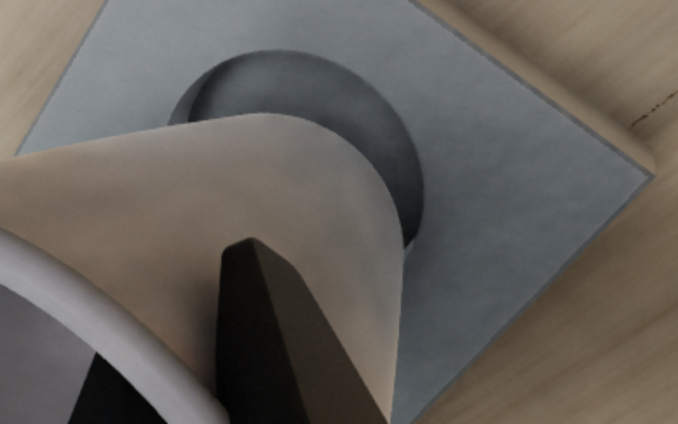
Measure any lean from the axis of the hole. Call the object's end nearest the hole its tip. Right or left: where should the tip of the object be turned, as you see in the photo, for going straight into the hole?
left
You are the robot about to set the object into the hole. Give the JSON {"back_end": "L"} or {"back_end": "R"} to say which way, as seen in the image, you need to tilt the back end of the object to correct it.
{"back_end": "R"}
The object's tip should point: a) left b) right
a
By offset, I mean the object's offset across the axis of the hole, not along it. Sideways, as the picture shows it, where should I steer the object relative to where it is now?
Further left
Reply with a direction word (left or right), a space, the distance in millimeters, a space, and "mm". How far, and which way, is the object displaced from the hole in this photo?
right 1.4 mm
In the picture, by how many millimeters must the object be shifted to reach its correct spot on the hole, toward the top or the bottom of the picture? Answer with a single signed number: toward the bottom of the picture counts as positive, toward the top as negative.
-8.8 mm
